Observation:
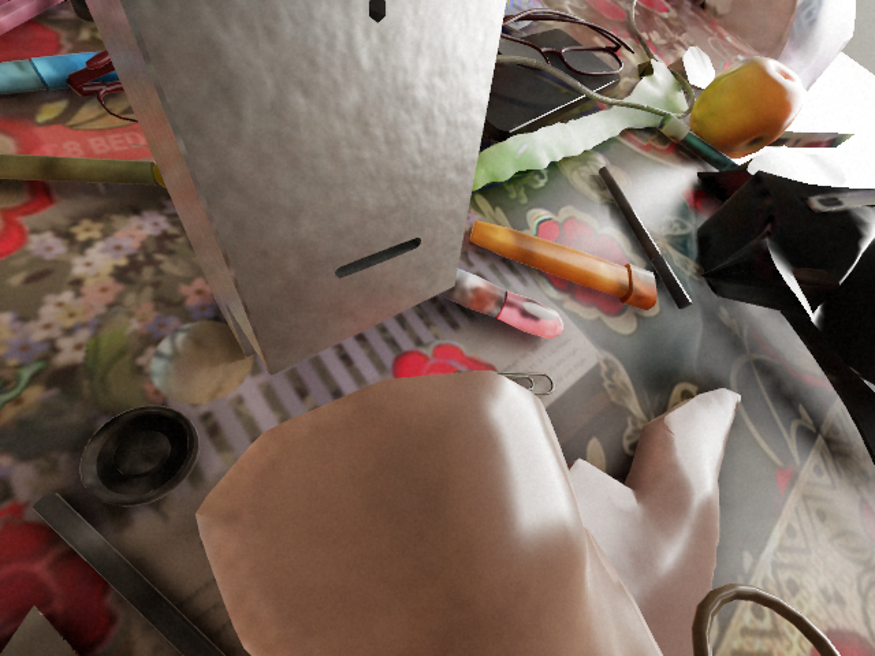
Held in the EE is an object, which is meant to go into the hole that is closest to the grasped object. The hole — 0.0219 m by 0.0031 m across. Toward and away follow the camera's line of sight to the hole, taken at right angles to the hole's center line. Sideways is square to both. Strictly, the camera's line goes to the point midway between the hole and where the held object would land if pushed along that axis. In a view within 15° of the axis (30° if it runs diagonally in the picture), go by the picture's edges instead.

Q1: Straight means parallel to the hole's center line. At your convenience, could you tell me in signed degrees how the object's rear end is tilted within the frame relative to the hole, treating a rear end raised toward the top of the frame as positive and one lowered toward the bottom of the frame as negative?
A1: +4°
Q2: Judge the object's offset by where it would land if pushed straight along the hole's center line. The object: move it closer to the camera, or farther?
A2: Farther
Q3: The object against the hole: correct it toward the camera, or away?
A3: away
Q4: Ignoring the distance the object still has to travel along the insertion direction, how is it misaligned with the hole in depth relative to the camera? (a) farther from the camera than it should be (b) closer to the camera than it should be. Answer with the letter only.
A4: b
